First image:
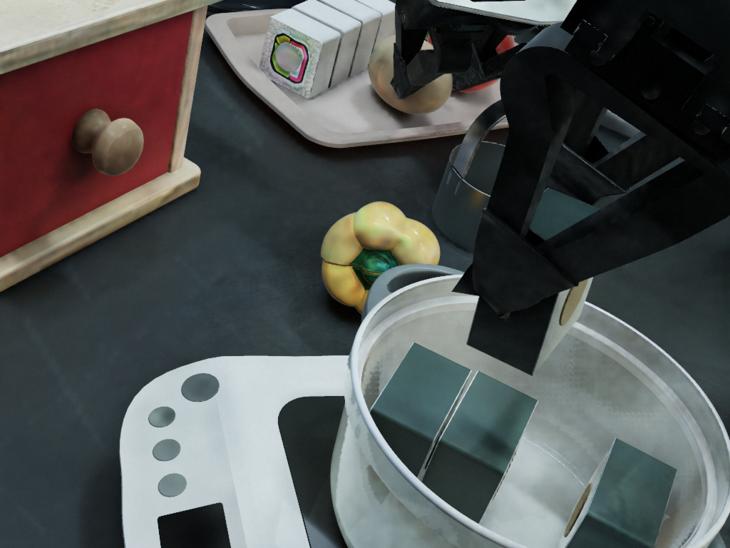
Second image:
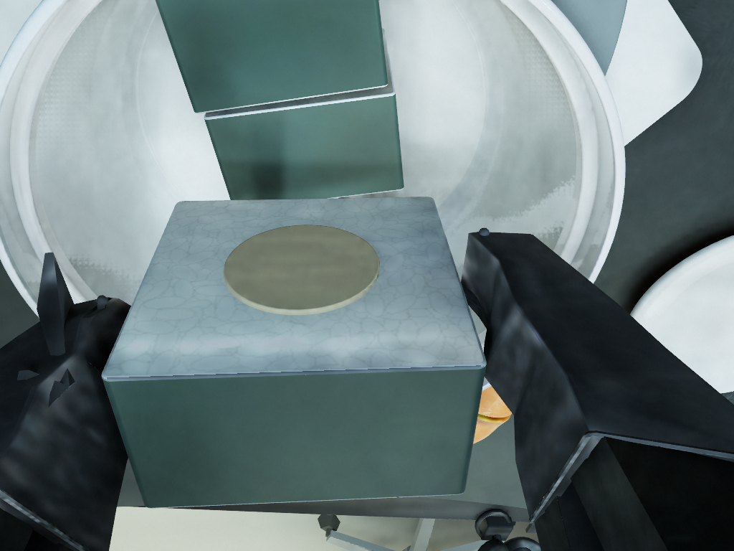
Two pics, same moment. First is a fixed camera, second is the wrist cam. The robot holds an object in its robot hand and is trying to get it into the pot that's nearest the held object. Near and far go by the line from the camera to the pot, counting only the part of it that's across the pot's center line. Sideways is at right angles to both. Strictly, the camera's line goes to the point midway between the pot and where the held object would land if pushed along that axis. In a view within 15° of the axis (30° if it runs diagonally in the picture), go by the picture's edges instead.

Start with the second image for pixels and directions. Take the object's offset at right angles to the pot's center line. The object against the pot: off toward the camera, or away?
toward the camera
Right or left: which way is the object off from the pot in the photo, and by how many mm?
Left, 1.0 mm
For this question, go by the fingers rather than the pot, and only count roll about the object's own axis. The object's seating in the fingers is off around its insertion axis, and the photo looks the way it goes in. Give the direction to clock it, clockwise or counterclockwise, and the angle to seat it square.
counterclockwise, 4°
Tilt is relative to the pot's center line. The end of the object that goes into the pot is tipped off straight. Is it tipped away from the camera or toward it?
away
